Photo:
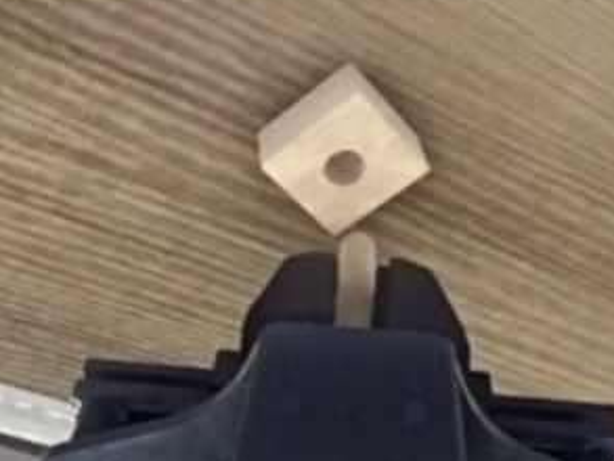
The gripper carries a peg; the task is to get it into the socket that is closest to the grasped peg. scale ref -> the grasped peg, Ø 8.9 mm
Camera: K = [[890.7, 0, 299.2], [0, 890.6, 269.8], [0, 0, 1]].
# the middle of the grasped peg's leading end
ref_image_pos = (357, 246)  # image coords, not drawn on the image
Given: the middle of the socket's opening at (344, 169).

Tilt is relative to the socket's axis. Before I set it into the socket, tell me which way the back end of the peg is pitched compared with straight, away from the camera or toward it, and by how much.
Toward the camera by 8°
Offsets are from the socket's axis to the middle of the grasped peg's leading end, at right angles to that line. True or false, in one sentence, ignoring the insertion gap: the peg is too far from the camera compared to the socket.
True, it is too far from the camera.
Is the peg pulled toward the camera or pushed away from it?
pushed
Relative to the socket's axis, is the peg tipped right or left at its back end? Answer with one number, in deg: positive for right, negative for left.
-8
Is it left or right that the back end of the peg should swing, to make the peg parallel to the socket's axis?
right
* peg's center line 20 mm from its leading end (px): (355, 289)
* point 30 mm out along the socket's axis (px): (362, 240)
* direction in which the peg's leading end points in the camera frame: [0.09, -0.52, 0.85]
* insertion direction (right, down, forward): [-0.09, -0.60, 0.79]
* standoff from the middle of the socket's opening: 4.3 mm
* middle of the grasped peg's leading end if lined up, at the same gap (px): (347, 178)
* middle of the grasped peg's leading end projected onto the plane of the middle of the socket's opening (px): (355, 236)
